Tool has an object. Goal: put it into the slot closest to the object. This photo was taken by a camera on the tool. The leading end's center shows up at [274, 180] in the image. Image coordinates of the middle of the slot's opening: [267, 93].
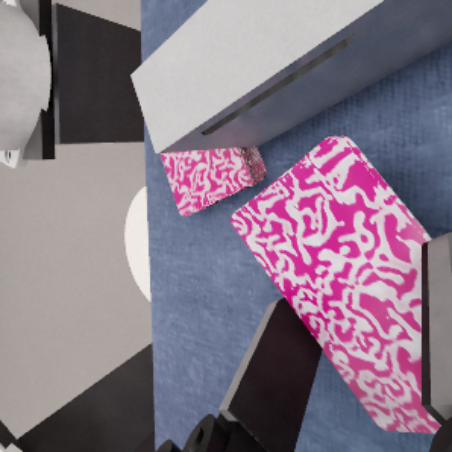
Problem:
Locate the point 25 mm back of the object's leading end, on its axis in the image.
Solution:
[324, 243]
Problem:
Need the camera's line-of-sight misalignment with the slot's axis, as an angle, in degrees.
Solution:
70°
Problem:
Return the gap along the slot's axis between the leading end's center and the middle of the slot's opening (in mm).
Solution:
25.5 mm
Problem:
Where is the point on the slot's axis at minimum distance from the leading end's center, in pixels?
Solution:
[299, 167]
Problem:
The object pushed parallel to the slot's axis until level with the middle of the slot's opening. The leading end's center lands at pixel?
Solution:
[246, 110]
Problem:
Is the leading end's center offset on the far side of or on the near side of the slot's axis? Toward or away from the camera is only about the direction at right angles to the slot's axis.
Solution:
Far side
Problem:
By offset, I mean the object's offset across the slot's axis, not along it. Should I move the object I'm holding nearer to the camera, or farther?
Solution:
I should move it nearer.
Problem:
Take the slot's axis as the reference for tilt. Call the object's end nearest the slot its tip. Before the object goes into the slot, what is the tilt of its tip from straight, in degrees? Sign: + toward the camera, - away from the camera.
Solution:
+5°
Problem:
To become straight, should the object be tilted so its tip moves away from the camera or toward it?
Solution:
It should be tilted so its tip moves away from the camera.
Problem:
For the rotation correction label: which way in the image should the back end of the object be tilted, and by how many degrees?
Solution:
Left, 16°
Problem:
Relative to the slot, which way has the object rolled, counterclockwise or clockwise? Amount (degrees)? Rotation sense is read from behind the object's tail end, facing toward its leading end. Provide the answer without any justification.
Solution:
Counterclockwise, 11°
